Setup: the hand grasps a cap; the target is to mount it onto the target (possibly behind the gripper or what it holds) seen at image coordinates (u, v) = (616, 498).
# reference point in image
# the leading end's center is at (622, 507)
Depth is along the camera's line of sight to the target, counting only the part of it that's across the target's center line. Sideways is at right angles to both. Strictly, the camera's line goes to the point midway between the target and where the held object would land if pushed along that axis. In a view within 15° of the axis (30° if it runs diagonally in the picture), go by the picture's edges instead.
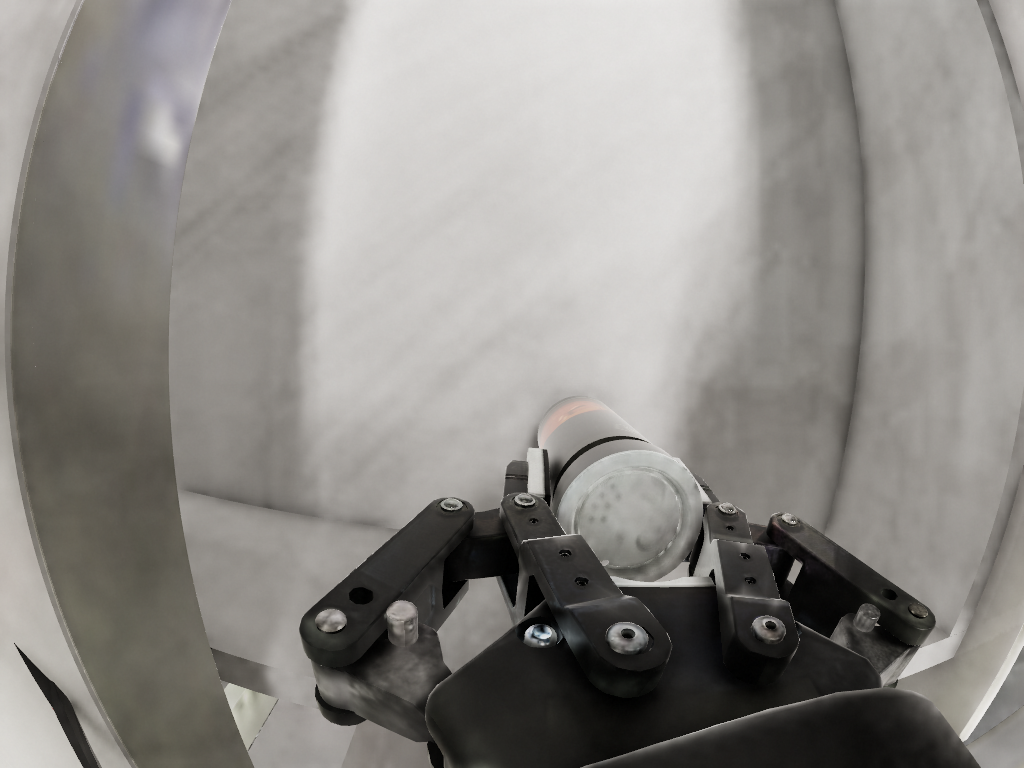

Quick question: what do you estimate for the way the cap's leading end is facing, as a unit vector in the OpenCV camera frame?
[0.02, -0.12, 0.99]
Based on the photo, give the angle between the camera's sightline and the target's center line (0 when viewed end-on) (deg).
25
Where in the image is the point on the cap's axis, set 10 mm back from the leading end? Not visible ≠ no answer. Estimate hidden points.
(629, 520)
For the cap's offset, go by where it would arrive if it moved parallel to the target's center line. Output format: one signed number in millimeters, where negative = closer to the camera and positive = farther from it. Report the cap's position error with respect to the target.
-2.1
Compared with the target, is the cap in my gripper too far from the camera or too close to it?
It's too close to the camera.
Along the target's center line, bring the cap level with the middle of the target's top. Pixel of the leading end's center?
(613, 492)
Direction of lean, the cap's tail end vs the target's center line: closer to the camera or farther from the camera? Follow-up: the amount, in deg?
1 degree closer
